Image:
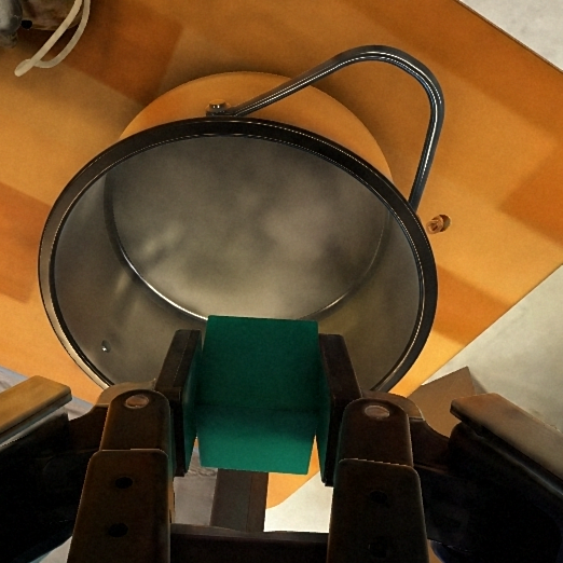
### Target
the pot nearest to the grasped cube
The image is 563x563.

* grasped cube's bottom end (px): [260, 354]
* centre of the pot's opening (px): [230, 317]
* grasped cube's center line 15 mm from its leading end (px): [257, 396]
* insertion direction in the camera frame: [0.12, -0.67, 0.73]
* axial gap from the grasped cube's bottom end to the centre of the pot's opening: 26 mm
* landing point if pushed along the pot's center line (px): [265, 297]
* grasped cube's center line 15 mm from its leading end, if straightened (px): [257, 393]
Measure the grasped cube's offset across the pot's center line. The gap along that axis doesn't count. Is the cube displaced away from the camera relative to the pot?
No
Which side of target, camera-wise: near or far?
Near.
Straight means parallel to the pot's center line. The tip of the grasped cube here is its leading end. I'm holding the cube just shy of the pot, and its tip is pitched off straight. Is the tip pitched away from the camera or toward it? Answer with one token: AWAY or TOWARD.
TOWARD
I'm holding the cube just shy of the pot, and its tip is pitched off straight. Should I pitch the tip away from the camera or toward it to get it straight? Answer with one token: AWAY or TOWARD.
AWAY
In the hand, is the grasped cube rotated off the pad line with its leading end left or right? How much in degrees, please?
right, 2 deg
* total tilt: 6 deg
